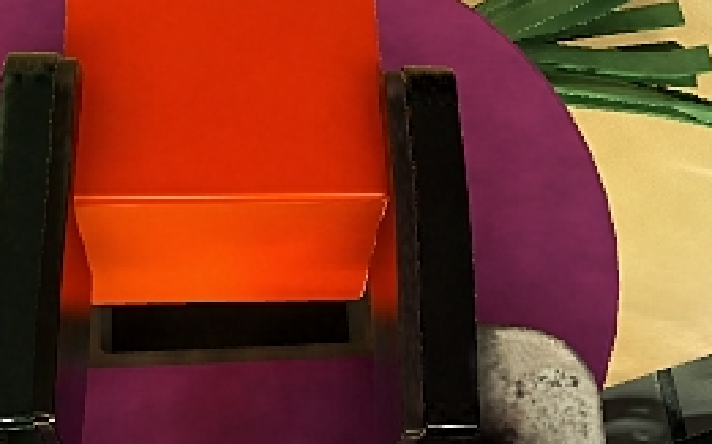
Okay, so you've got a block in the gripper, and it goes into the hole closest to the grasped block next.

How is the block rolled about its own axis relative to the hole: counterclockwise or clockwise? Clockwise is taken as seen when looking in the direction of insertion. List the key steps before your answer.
Across its leading end, its midline runs from [88, 187] to [354, 183]
Matched to the hole, that would run from [88, 190] to [354, 180]
So it's rolled about 2° clockwise
Answer: Clockwise
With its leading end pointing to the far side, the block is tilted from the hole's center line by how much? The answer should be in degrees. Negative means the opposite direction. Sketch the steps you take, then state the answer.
If it were straight, the block would be seen about 29° from end-on
It's seen about 27° from end-on
Its tail end leans 29 - 27 = 2° to the near side, so its leading end points to the far side
Answer: 2
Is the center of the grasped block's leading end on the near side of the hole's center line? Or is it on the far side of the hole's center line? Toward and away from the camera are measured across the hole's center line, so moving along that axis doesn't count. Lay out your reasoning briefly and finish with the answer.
Leading end at [222, 185], hole at [227, 231]
Gap along the axis ≈ 16.6 mm
Pushed straight in, it lands at [223, 244]
Its miss has a component of 12.4 px to the near side
Scale that way ≈ 6.65 px/mm
Offset = 12.4 / 6.65 = 1.9 mm
Answer: Near side
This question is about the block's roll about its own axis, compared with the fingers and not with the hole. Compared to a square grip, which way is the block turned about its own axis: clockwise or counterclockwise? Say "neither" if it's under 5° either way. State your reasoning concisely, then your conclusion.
Across its leading end, its midline runs from [88, 187] to [354, 183]
Square in the fingers, that would run from [89, 183] to [355, 186]
So it's rolled about 2° counterclockwise
Answer: neither
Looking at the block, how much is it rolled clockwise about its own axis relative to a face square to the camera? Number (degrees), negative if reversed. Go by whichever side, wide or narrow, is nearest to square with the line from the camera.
-1
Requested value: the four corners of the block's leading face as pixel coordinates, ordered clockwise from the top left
[92, 77], [346, 74], [363, 302], [84, 307]
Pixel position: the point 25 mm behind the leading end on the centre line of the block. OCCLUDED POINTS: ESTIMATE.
[222, 74]
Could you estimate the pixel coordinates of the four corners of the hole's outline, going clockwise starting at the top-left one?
[100, 131], [343, 121], [366, 341], [99, 353]
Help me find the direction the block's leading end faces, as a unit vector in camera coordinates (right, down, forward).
[-0.02, 0.44, 0.90]
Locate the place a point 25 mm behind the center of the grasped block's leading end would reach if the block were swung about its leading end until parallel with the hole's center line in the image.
[220, 69]
